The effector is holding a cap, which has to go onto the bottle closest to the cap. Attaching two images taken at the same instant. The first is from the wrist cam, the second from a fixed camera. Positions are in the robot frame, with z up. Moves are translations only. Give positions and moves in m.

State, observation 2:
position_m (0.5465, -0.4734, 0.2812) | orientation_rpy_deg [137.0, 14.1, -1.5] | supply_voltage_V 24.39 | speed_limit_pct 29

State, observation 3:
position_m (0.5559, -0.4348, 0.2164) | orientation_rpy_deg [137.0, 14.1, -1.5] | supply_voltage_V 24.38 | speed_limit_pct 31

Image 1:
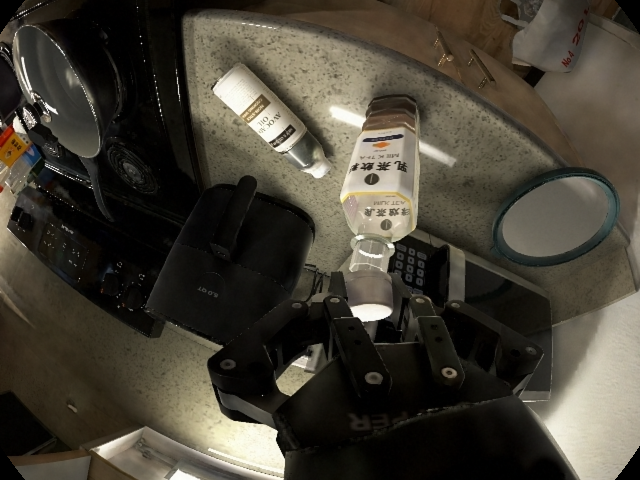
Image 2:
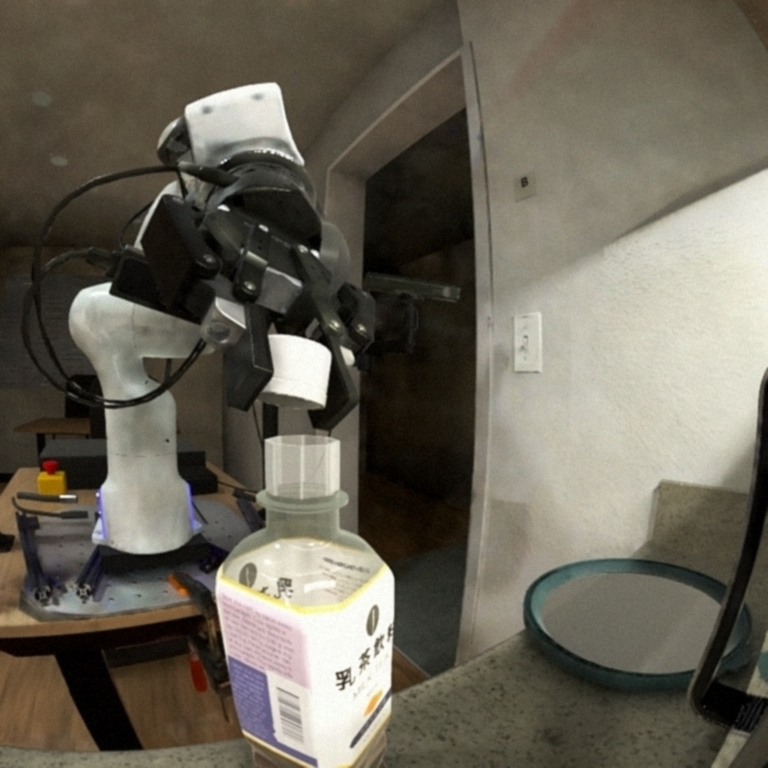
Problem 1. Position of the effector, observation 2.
(0.5465, -0.4734, 0.2812)
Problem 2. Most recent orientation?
[137.0, 14.1, -1.5]
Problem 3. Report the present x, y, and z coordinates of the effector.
(0.5559, -0.4348, 0.2164)
